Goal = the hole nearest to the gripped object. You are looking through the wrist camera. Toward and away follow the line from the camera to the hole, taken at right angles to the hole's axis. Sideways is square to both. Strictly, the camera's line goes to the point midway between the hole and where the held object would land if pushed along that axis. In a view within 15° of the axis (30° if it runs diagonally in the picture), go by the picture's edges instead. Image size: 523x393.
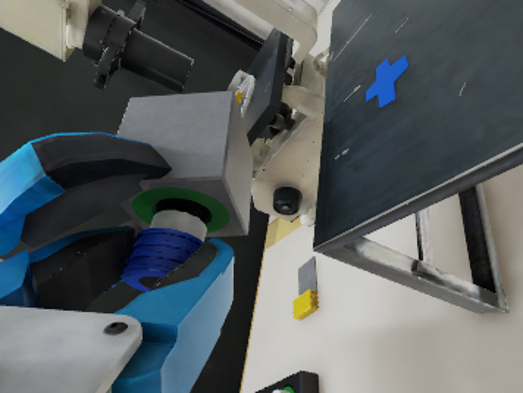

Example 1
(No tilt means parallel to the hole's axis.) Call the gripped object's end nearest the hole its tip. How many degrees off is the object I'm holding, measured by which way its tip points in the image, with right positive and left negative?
6°
